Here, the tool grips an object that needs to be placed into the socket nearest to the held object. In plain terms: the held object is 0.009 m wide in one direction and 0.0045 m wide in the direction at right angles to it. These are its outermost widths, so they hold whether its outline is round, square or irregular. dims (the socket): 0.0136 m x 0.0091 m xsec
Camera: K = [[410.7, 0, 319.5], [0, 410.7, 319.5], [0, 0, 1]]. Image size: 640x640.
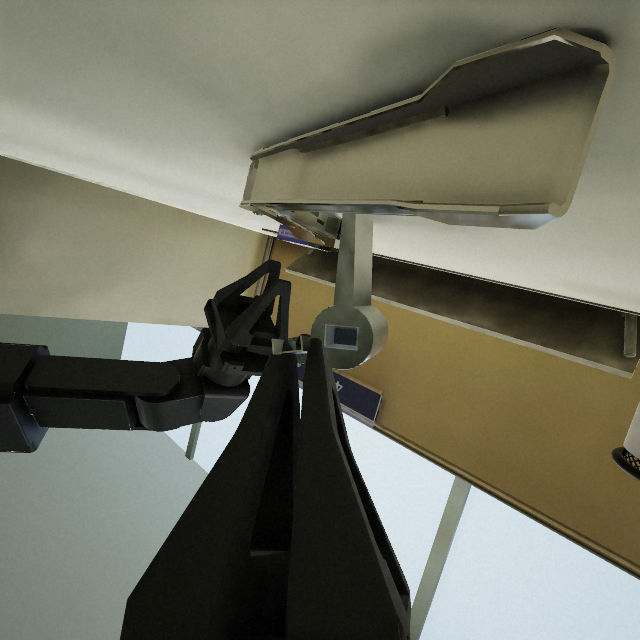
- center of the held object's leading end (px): (307, 346)
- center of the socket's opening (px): (341, 337)
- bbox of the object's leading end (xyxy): [294, 338, 320, 354]
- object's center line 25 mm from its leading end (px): (287, 344)
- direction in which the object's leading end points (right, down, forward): [0.20, 0.08, 0.98]
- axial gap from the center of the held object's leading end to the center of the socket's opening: 35.6 mm
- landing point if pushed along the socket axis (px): (337, 337)
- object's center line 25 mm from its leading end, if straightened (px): (276, 355)
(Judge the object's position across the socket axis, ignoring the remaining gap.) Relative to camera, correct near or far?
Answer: Near
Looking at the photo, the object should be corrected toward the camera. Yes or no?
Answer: Yes
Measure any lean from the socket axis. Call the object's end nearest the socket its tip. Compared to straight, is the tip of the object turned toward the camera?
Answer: No
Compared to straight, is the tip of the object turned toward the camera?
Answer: No
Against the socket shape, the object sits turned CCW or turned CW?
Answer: CCW
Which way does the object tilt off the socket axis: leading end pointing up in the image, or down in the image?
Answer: down
